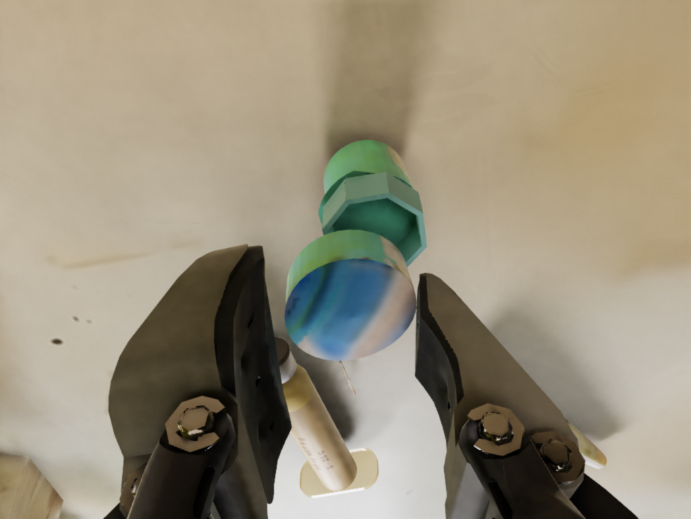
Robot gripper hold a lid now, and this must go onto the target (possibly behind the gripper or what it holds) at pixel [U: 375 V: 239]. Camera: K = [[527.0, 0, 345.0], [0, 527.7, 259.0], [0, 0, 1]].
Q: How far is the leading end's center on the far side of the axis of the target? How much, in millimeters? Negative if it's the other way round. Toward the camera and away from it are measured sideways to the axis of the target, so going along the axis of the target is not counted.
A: 6.7
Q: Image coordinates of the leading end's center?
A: x=346, y=282
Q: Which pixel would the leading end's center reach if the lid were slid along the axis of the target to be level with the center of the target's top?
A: x=345, y=260
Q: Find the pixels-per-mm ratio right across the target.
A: 3.8
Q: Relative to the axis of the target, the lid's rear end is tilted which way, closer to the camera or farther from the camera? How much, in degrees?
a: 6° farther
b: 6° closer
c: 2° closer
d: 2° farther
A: b
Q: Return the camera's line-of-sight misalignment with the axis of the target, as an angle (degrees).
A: 37°
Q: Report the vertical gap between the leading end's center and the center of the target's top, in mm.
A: 8.7 mm
